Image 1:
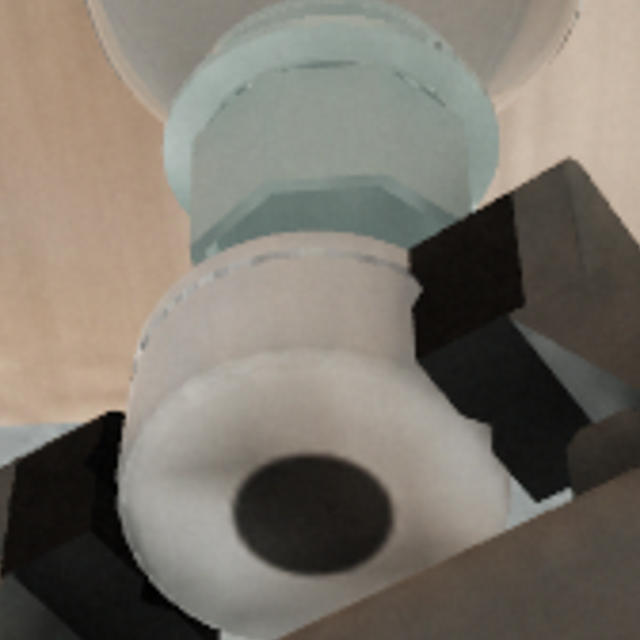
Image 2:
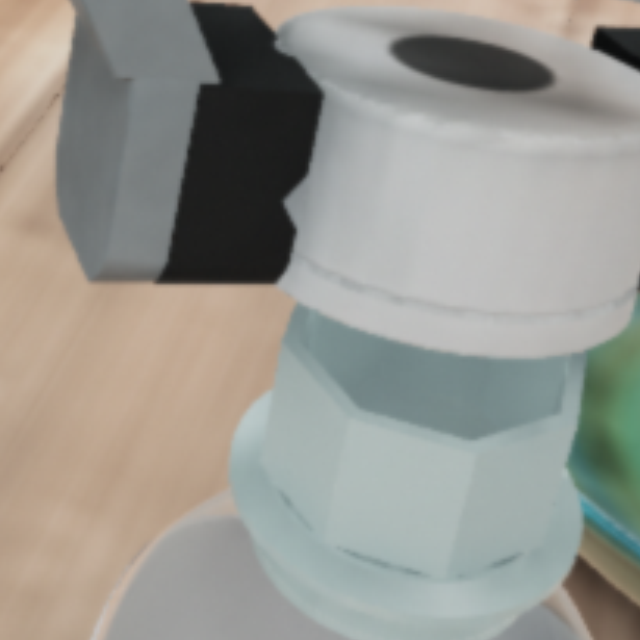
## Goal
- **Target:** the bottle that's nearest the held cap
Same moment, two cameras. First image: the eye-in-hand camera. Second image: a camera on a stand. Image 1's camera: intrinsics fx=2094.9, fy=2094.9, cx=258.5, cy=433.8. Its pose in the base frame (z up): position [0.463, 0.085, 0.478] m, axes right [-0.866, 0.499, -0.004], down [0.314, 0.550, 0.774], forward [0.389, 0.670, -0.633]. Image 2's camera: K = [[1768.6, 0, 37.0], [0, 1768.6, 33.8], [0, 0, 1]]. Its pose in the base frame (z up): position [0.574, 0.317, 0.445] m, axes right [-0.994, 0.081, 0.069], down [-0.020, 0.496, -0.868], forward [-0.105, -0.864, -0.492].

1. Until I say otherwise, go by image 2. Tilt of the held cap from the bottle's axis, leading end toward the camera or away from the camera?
Toward
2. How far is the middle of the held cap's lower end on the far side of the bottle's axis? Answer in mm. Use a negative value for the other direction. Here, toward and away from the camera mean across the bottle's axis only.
-2.6
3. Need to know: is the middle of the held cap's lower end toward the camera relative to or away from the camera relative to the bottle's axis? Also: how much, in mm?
2.6 mm toward
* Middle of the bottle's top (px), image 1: [335, 279]
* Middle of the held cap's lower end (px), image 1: [317, 382]
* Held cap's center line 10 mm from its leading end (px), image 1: [315, 456]
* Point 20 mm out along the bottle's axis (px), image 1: [339, 457]
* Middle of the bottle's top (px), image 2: [436, 345]
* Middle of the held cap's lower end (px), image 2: [429, 265]
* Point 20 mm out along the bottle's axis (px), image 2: [481, 146]
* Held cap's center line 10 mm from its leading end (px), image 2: [453, 150]
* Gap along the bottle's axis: 9.6 mm
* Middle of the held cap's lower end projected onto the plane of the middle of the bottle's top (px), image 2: [409, 357]
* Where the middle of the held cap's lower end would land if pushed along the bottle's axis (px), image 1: [316, 300]
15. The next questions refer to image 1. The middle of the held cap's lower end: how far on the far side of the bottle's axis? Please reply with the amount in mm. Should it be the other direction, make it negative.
+2.7
